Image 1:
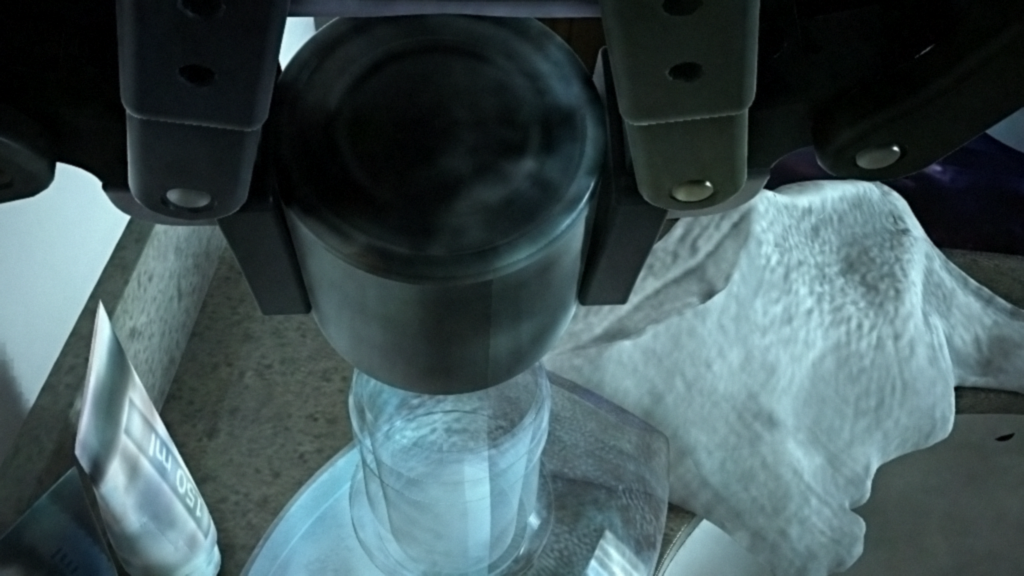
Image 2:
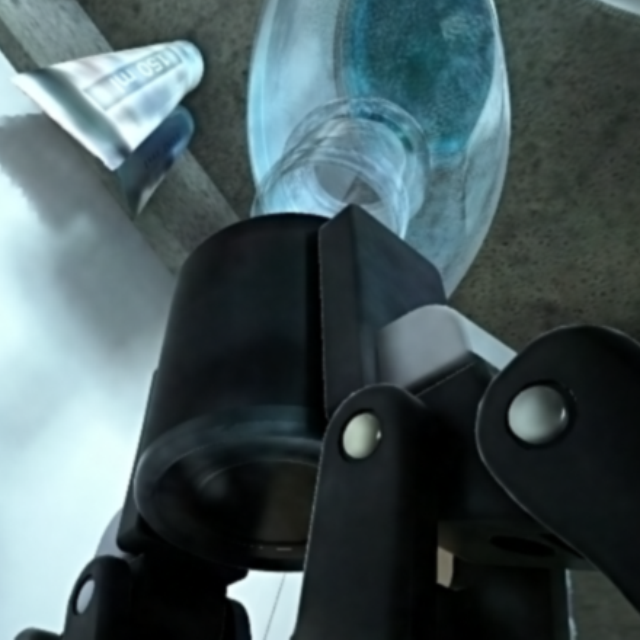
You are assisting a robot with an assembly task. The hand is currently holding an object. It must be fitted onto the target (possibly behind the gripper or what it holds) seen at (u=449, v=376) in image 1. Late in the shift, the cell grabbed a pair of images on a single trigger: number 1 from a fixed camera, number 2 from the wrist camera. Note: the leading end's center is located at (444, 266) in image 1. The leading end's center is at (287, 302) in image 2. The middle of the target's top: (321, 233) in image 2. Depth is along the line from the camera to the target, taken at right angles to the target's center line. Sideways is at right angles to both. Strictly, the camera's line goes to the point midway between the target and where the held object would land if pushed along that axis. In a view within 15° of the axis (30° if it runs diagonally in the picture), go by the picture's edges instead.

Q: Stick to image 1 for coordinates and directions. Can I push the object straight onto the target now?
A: No. Swing the object's back end 18° away from the camera, pivoting on its leading end. Then slide it straight on.
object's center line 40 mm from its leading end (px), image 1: (439, 129)
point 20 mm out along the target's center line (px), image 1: (448, 304)
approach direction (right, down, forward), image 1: [-0.03, 0.66, 0.75]
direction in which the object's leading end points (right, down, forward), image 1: [-0.05, 0.39, 0.92]
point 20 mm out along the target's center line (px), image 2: (299, 273)
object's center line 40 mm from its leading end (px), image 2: (277, 497)
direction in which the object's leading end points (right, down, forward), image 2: [0.06, -0.67, 0.74]
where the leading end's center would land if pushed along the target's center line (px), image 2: (321, 237)
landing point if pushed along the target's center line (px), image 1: (446, 380)
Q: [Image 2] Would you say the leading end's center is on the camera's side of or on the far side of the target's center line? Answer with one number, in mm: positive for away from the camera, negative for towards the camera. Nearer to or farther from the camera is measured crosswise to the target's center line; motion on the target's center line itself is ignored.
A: 0.8
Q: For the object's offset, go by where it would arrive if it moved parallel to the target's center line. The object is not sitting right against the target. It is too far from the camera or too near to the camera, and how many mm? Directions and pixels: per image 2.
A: Too far from the camera, by 0.8 mm.
